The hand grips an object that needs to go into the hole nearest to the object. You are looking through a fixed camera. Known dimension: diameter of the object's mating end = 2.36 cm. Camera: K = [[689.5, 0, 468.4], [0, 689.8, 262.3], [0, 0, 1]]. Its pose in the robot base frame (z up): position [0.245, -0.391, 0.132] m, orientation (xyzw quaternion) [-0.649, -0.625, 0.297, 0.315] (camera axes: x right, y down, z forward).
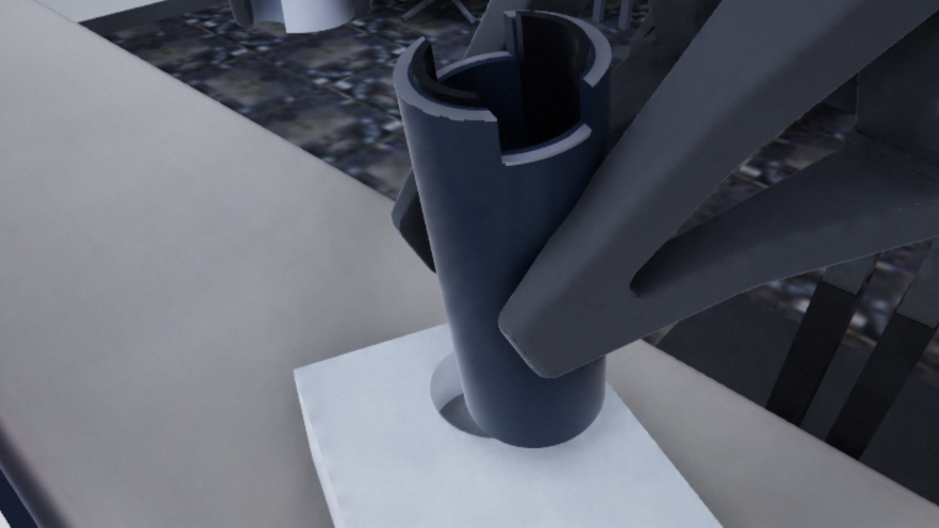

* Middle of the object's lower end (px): (534, 388)
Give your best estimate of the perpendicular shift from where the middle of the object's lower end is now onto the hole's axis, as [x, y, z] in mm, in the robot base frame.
[-12.8, -5.6, 0.0]
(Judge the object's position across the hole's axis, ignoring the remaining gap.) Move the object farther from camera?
Yes
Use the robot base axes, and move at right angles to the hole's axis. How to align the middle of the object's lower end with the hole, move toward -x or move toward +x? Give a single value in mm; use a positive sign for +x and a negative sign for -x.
-12.8
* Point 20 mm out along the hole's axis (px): (496, 310)
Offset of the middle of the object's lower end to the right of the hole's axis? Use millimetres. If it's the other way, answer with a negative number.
7.4
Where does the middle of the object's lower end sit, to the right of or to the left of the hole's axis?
Right
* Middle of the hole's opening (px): (493, 386)
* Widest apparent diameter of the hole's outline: 126 px
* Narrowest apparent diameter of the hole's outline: 96 px
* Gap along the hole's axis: 13.9 mm
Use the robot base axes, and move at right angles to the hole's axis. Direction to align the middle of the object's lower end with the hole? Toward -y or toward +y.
-y
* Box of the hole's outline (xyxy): [430, 341, 556, 437]
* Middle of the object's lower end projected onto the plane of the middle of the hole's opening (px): (529, 439)
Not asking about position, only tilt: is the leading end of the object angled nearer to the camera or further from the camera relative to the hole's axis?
Further
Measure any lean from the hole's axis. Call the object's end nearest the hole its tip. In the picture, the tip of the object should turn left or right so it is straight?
left
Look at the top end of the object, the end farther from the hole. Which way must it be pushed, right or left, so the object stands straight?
Right
